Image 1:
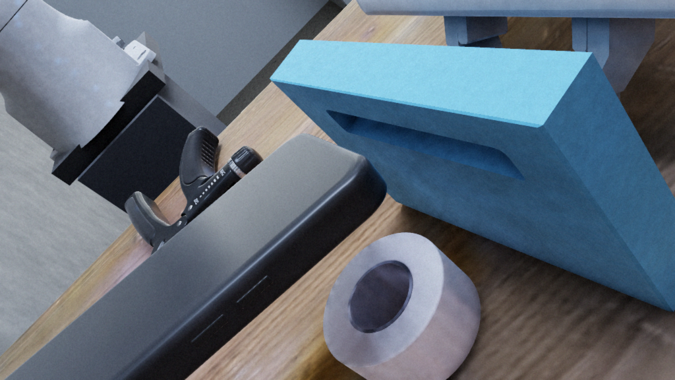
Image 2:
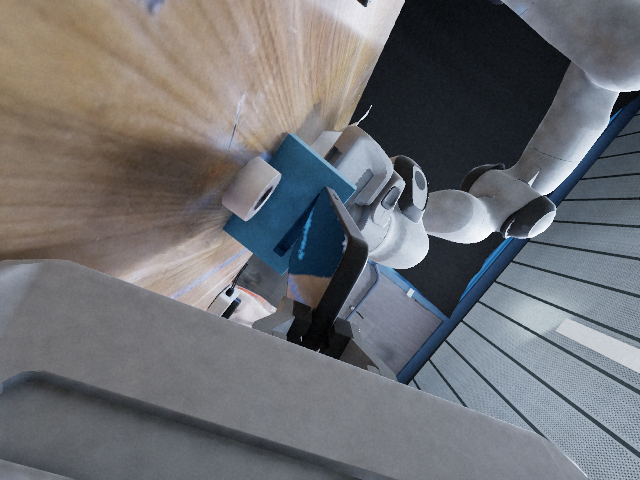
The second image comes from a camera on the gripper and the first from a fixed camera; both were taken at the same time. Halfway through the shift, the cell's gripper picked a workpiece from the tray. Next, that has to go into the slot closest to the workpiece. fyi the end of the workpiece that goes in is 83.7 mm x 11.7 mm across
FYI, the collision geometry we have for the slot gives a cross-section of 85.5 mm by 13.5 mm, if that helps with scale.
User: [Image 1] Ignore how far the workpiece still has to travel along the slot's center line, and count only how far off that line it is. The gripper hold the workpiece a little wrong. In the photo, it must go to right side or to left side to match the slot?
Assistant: Right side

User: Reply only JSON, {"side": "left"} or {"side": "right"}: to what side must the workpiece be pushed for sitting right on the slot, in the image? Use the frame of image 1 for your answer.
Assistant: {"side": "right"}

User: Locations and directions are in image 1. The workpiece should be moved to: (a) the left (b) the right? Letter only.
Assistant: b

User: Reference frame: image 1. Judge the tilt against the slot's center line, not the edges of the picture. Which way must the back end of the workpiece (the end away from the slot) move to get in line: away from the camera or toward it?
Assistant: Toward it

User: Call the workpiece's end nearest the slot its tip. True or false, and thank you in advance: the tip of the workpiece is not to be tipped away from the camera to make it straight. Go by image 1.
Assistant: False

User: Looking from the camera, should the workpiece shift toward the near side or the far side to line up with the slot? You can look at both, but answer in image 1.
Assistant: Near side

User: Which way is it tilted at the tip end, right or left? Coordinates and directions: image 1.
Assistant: right

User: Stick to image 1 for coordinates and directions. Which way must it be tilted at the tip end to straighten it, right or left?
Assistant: left
